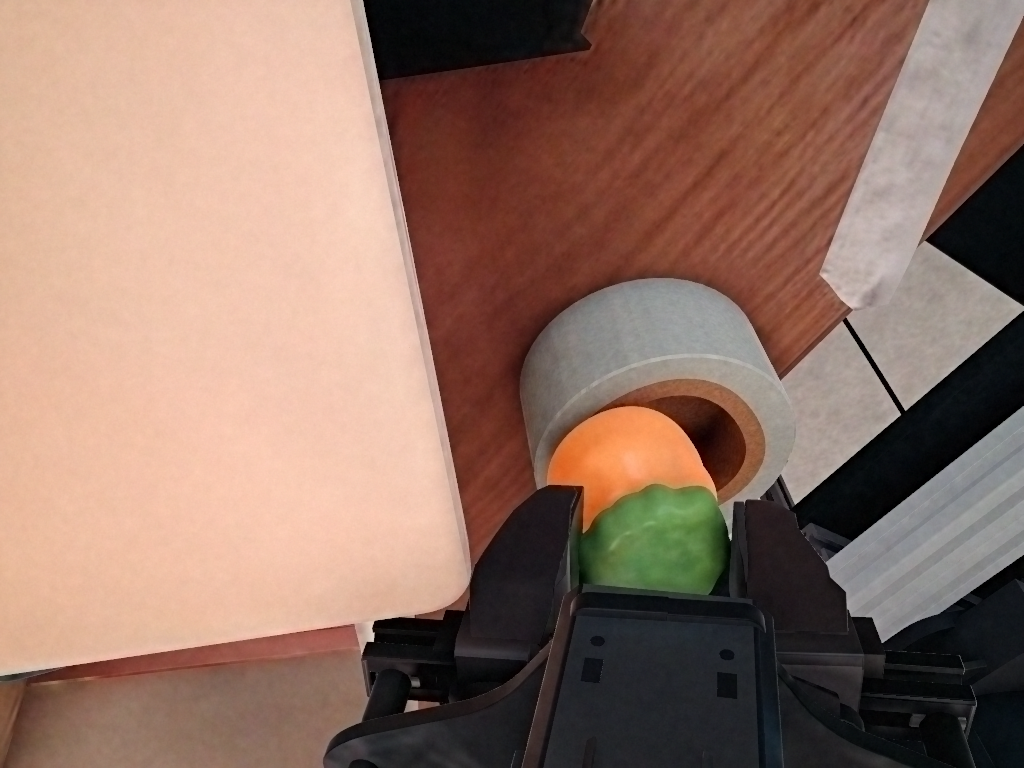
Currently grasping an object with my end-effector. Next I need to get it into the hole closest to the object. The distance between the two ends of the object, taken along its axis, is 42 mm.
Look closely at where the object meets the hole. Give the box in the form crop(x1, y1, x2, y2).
crop(420, 350, 820, 750)
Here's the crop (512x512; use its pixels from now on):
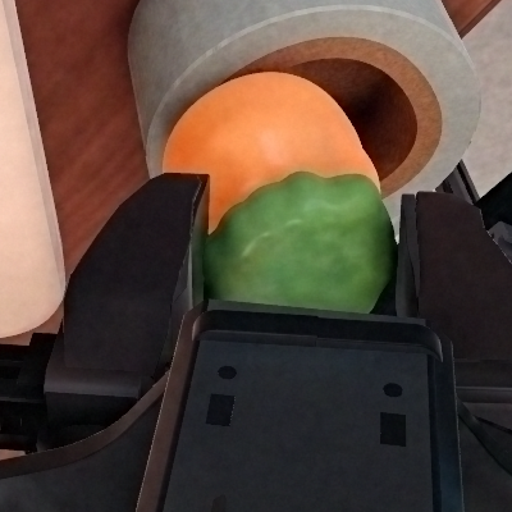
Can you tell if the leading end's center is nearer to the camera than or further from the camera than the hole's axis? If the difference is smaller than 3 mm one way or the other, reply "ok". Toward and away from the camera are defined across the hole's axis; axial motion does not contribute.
nearer
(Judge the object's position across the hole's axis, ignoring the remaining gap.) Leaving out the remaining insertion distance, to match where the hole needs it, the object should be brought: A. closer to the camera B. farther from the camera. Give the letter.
B
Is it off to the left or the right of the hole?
left
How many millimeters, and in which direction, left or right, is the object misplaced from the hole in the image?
10.8 mm, left
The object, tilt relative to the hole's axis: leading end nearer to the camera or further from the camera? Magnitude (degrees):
21° further
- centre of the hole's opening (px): (314, 139)
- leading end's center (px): (264, 165)
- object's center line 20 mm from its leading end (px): (282, 215)
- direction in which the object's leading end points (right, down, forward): [-0.04, -0.34, 0.94]
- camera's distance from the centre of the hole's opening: 24.0 cm
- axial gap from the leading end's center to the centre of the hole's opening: 8.3 mm
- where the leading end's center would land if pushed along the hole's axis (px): (255, 134)
